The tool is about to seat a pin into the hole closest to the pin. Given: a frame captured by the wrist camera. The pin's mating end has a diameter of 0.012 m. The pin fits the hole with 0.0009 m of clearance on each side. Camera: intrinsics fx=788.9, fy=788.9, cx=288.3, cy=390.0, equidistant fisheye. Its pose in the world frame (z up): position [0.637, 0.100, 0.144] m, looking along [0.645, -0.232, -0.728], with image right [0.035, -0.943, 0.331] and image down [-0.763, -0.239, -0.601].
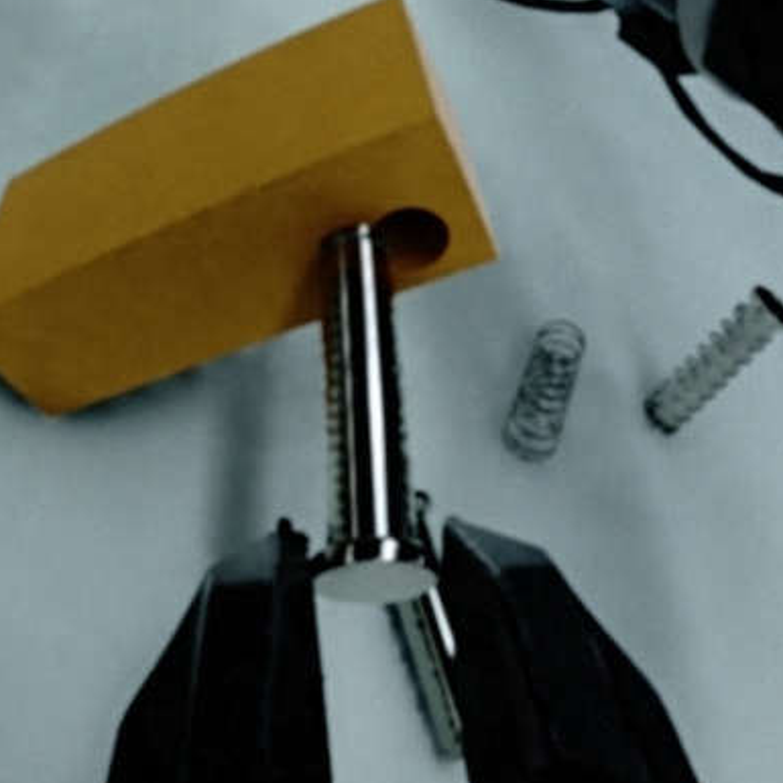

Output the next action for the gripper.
Swing the pin's tail end 6 deg toward the camera, pivoting on its leading end. Move the pin 9 mm right. Then guide it straight in.

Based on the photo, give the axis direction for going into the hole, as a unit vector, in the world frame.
[1.00, 0.03, 0.00]

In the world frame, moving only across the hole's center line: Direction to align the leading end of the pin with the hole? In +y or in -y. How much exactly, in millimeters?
-y, 8 mm

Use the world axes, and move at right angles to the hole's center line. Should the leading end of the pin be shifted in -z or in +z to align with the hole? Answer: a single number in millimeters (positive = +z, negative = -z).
4

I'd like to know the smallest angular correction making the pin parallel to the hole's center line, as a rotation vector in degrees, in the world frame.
[0, 6, -2]
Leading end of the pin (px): [353, 248]
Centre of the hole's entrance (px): [409, 240]
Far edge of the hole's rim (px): [412, 270]
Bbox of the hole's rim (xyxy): [368, 208, 449, 270]
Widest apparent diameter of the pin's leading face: 72 px
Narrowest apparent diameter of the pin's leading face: 49 px

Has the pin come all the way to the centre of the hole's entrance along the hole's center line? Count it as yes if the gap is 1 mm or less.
Yes
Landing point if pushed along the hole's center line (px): [353, 245]
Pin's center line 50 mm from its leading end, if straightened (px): [374, 508]
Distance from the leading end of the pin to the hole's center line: 9 mm
